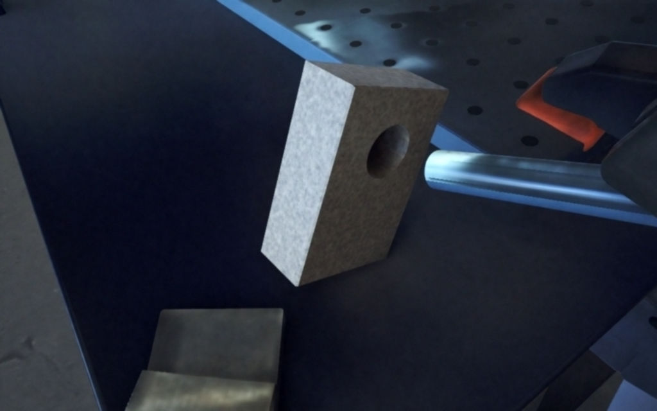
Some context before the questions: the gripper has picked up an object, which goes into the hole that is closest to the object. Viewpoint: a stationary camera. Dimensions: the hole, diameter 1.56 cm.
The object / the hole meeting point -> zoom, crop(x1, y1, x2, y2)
crop(330, 10, 650, 330)
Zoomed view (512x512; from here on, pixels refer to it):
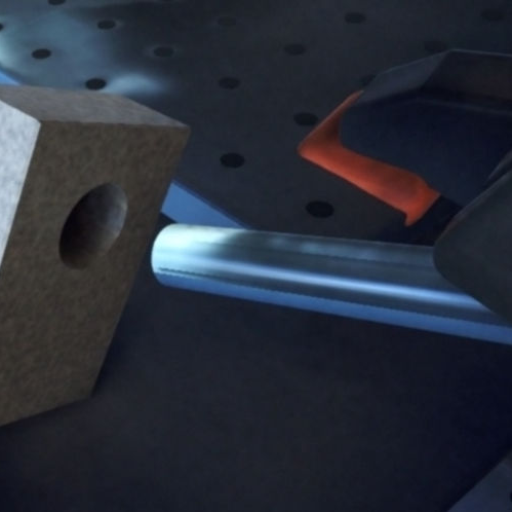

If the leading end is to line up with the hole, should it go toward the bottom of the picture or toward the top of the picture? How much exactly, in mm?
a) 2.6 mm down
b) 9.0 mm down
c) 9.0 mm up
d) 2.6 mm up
a

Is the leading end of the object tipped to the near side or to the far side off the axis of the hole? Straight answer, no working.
far side

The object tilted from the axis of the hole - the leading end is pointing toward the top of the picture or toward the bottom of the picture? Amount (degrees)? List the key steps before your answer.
Leading end at (170,254)
30 mm back along its center line: (353,278)
If it were straight, that would be at (338,354)
The difference has a component of 71.3 px toward the top of the picture
At about 7.69 px/mm, that's 71.3 / 7.69 = 9.3 mm
Its tail end leans asin(9.3 / 30) = 18° that way, so its leading end points toward the bottom of the picture
So: down, 18 degrees

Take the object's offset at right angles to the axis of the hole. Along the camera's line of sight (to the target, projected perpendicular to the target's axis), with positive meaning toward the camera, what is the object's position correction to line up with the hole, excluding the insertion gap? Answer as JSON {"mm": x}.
{"mm": 5.1}

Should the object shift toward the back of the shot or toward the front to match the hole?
Toward the front
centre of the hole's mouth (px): (93,227)
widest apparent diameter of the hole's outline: 96 px
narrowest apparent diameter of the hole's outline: 53 px
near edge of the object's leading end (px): (151,245)
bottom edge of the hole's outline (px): (68,268)
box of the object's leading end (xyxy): [150, 223, 189, 285]
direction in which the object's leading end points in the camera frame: [-0.62, -0.16, 0.77]
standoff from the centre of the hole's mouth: 12.0 mm
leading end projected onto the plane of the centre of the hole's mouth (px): (116,222)
